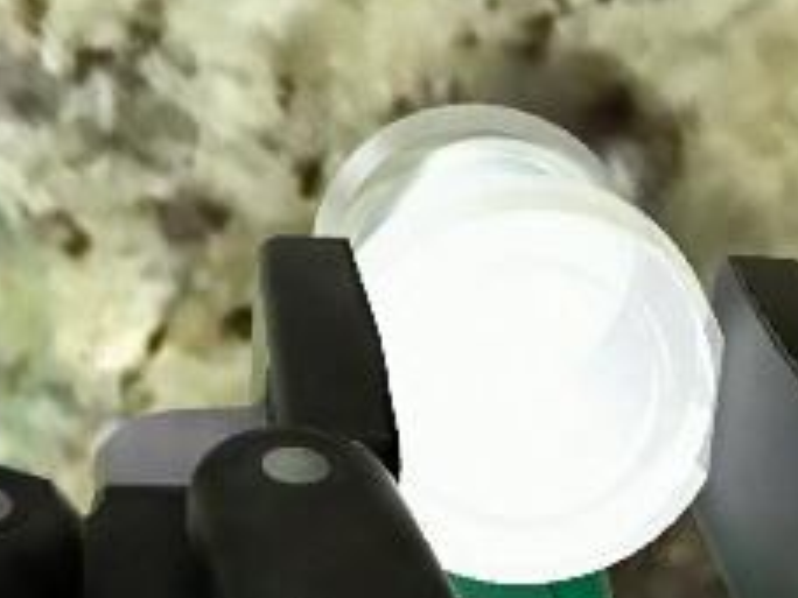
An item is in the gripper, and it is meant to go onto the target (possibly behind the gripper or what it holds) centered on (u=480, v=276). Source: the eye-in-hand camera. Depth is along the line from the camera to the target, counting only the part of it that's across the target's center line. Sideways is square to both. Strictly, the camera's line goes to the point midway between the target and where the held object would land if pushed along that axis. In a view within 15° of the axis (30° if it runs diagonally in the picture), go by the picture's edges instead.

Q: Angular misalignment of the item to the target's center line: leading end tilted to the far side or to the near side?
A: Near side
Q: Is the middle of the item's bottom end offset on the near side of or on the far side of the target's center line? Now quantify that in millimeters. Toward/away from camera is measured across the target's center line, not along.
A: 4.4 mm to the near side
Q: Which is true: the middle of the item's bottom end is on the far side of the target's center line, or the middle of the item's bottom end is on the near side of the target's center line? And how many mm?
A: 4.4 mm to the near side
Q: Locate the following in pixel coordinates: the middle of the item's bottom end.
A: (513, 364)
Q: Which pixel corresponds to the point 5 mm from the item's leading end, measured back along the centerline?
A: (523, 389)
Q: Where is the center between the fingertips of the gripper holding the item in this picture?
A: (515, 351)
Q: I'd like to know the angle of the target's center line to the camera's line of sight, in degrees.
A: 18
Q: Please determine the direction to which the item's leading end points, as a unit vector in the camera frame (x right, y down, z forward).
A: [0.01, -0.28, 0.96]
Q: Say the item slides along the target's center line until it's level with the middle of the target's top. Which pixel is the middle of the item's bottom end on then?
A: (466, 236)
